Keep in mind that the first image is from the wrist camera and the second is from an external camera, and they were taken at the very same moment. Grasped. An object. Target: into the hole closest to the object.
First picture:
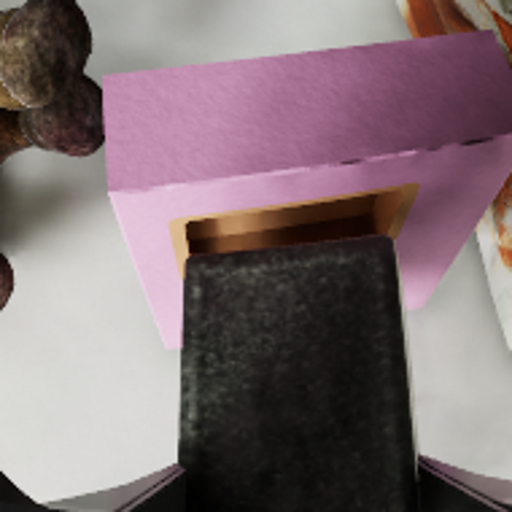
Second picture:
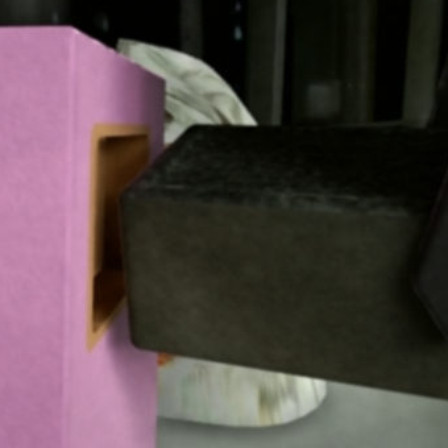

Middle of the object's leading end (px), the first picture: (298, 267)
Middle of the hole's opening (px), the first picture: (292, 237)
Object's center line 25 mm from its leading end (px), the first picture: (302, 368)
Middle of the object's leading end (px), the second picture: (161, 222)
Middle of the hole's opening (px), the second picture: (125, 217)
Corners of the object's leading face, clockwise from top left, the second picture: (112, 191), (187, 122), (193, 243), (126, 351)
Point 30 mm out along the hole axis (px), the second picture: (269, 225)
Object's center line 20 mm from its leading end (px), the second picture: (256, 230)
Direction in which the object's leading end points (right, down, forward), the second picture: [-0.93, -0.04, 0.37]
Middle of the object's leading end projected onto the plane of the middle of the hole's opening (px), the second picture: (125, 220)
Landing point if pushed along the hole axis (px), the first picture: (292, 238)
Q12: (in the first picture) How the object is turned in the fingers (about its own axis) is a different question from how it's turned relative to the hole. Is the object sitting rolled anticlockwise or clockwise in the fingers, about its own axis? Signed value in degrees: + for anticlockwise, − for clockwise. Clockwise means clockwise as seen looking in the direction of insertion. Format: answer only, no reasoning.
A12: 11
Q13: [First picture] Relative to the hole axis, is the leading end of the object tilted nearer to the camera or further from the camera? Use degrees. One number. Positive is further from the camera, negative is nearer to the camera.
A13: 2
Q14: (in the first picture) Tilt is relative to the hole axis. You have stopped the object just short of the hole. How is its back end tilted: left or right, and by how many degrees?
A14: Left, 9°
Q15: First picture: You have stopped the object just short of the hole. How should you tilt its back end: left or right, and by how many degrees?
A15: Right, 9°
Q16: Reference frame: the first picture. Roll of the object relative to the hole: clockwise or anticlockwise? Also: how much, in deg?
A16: 15 degrees anticlockwise
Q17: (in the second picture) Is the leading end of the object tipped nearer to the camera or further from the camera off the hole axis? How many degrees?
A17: 9 degrees further
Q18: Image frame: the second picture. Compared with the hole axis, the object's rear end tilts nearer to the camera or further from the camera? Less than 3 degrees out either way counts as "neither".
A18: Nearer
